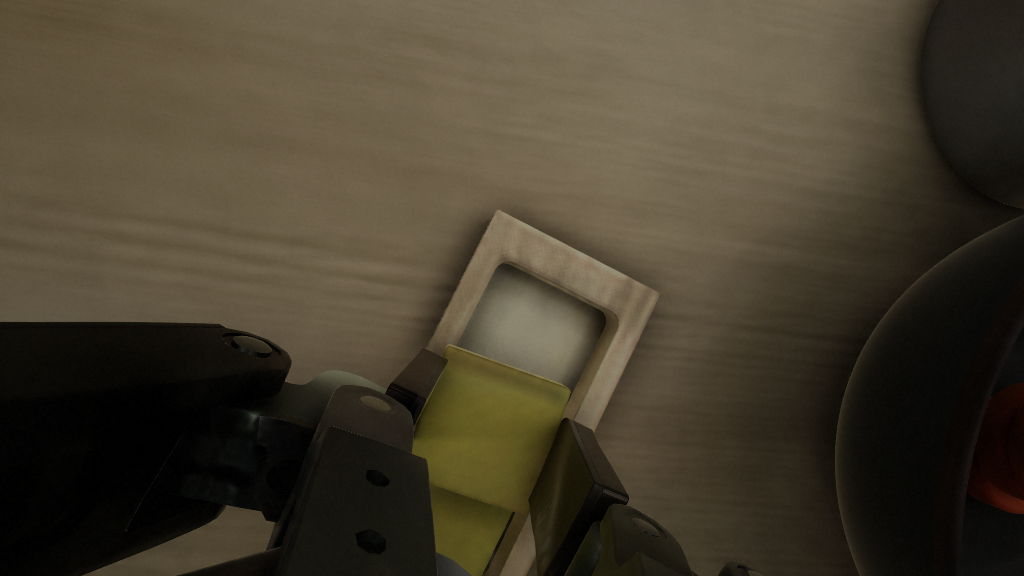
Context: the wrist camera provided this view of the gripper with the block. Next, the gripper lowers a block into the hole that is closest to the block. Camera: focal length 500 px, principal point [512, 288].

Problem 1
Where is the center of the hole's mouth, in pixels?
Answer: [532, 349]
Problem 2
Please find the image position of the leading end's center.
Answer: [485, 422]
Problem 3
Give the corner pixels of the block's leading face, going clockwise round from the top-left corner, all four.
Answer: [447, 342], [563, 383], [522, 501], [403, 462]
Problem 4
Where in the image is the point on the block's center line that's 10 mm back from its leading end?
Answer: [487, 430]
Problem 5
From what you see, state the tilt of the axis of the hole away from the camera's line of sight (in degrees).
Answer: 12.4
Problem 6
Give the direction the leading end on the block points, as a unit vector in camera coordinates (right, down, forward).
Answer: [-0.11, 0.06, 0.99]
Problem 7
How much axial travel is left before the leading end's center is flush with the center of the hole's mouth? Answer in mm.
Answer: Can't tell exactly when looking along the axis: about 0 to 15 mm. A look from the side would settle it.
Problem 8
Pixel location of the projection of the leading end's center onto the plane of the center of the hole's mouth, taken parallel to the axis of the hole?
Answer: [482, 412]
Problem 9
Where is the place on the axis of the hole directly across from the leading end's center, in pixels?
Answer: [539, 354]
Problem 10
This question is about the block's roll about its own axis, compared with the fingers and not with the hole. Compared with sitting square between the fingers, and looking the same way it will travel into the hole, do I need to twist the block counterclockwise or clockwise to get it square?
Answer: clockwise
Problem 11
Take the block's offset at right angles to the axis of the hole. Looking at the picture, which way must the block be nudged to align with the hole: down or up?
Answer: Up
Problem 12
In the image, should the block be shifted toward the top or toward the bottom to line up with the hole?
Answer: Toward the top
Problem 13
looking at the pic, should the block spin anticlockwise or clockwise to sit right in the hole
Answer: clockwise
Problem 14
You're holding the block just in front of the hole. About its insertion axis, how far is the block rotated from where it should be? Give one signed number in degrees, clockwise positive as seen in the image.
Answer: -6.1°
